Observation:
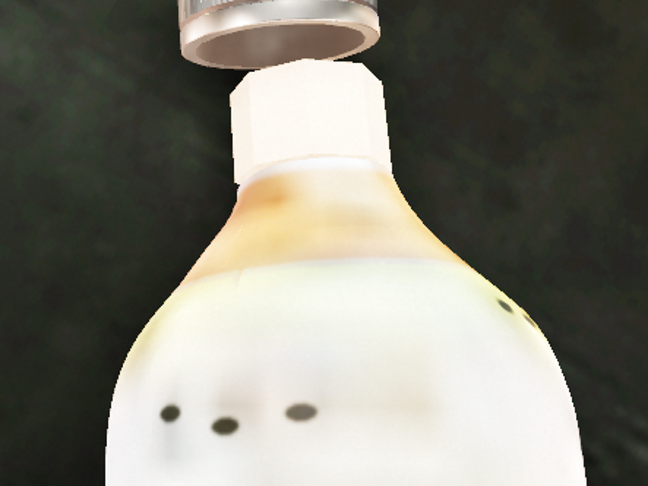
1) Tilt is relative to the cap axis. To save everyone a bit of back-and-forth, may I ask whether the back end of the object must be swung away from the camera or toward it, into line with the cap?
Away

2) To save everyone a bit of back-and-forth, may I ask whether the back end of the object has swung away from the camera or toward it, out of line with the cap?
Toward

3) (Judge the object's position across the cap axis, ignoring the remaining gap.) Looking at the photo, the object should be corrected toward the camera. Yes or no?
Yes

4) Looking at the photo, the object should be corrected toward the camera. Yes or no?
Yes

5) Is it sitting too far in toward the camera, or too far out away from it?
Too far out away from it

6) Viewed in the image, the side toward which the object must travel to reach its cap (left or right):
Left

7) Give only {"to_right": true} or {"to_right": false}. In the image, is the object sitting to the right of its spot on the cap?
{"to_right": true}
